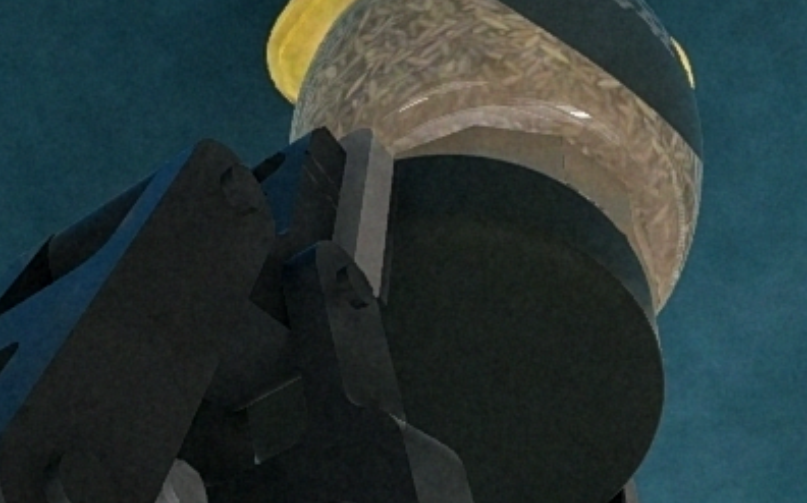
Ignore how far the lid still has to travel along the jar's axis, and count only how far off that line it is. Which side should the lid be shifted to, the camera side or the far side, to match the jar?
The far side, 9.0 mm.
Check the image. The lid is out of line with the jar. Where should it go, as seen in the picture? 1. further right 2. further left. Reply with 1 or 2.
1
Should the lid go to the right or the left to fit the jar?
It should go to the right.
